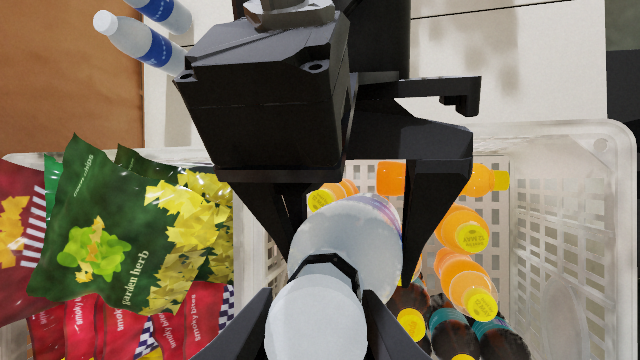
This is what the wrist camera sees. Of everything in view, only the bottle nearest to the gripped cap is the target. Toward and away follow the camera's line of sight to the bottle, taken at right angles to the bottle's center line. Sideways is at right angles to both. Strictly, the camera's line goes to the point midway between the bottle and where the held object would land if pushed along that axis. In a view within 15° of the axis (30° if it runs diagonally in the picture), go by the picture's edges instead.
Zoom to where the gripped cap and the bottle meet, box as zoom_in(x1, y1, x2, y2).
zoom_in(260, 200, 420, 360)
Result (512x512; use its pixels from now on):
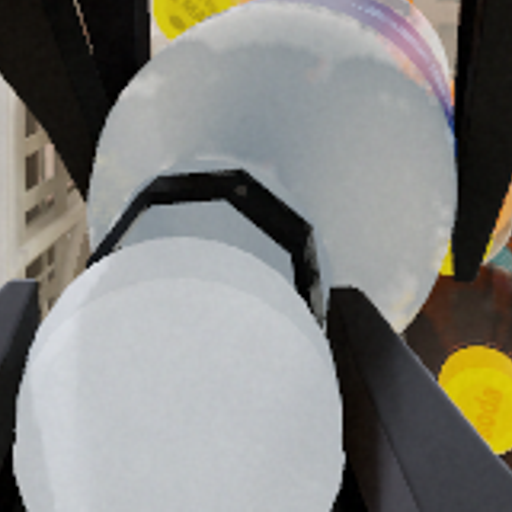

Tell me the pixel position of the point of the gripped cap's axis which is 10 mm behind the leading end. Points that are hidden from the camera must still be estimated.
[178, 437]

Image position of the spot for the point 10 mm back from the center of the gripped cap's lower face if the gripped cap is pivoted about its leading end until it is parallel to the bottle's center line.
[155, 431]

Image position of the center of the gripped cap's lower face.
[180, 384]

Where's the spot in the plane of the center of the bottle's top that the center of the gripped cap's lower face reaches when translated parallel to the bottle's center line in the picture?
[190, 366]

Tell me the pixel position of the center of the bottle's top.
[198, 302]

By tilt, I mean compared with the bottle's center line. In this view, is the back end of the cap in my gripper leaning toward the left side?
No

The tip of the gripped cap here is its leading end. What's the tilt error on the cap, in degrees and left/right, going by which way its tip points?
12° left

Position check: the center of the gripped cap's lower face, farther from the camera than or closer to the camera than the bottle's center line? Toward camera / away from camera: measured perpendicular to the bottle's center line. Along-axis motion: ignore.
farther

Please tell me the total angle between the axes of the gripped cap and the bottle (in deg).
12°
